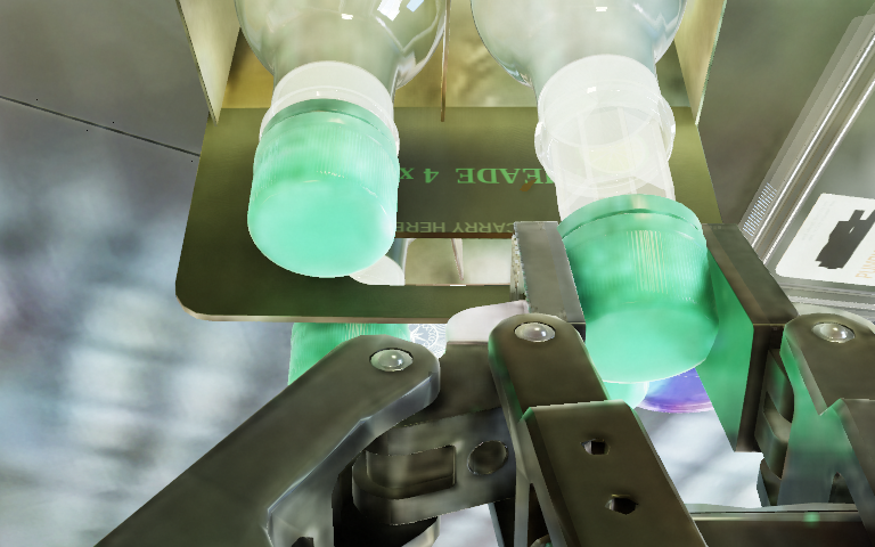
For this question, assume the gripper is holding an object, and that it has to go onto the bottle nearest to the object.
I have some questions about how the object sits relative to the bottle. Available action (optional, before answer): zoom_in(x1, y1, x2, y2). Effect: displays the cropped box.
zoom_in(470, 150, 750, 430)
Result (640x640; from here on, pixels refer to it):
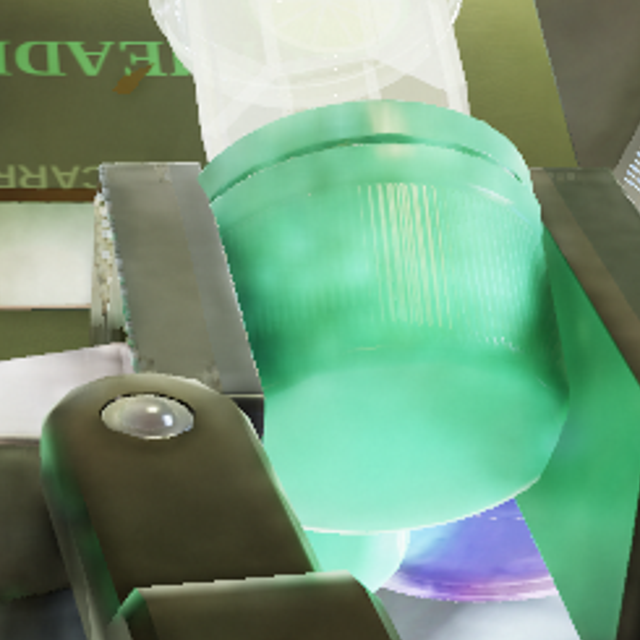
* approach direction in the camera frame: [-0.01, -0.76, 0.65]
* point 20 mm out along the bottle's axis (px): (375, 351)
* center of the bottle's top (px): (338, 145)
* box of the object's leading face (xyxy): [181, 97, 530, 306]
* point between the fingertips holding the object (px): (339, 282)
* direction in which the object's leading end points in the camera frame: [0.00, -0.82, 0.58]
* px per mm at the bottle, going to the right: 13.5
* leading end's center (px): (354, 208)
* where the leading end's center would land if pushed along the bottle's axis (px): (342, 141)
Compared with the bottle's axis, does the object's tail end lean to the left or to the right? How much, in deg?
left, 2°
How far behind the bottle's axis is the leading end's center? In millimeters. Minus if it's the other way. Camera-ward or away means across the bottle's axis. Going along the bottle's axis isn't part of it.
-0.4
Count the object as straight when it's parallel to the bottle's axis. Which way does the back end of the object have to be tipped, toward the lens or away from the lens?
Toward the lens
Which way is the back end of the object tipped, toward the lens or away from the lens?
Away from the lens
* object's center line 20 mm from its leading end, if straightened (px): (394, 426)
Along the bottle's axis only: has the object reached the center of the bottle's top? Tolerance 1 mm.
no
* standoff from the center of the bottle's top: 6.9 mm
